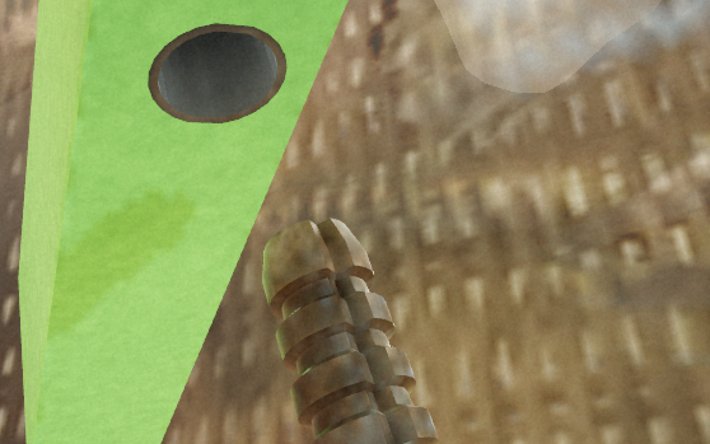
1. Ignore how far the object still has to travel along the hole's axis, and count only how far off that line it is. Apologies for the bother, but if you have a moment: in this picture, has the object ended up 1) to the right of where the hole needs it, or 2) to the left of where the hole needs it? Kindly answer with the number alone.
1

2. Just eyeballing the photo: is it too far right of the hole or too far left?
It's too far right.

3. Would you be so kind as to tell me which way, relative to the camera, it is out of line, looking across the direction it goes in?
Away from the camera

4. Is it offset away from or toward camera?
Away

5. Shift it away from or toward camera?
Toward

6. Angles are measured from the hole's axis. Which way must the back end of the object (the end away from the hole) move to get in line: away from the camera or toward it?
Toward it

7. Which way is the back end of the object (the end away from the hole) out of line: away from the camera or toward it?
Away from the camera

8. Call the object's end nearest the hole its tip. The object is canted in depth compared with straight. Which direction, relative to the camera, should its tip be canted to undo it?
Away from the camera
